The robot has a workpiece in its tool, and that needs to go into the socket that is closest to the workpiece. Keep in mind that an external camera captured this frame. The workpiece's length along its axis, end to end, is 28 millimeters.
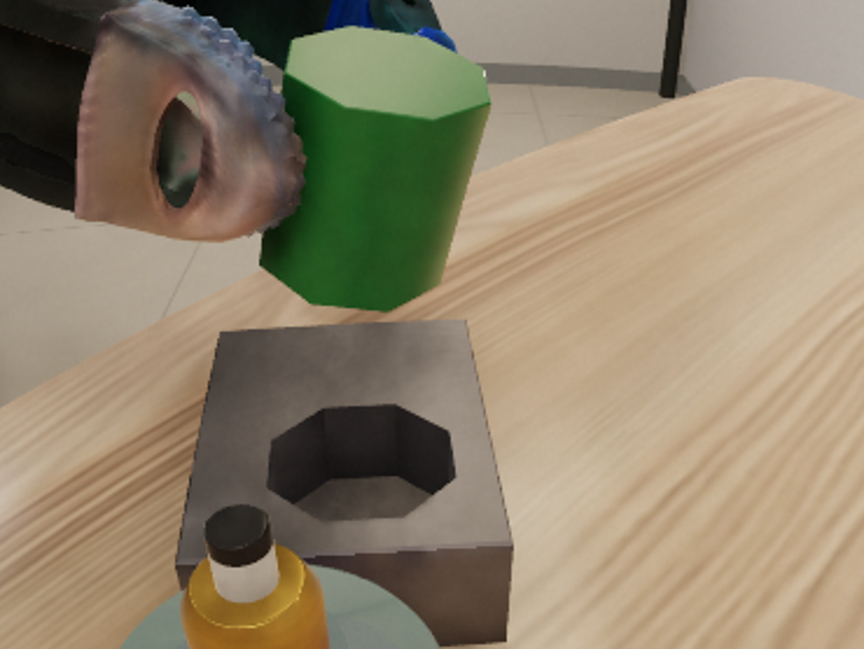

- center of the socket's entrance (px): (360, 458)
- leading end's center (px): (350, 254)
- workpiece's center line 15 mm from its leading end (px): (369, 159)
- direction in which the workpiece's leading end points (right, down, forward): [-0.27, 0.59, 0.76]
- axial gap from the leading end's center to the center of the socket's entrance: 35.0 mm
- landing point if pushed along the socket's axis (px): (360, 459)
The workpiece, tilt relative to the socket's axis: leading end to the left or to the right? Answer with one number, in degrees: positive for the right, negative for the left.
-10
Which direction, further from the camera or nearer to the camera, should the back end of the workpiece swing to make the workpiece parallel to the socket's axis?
further
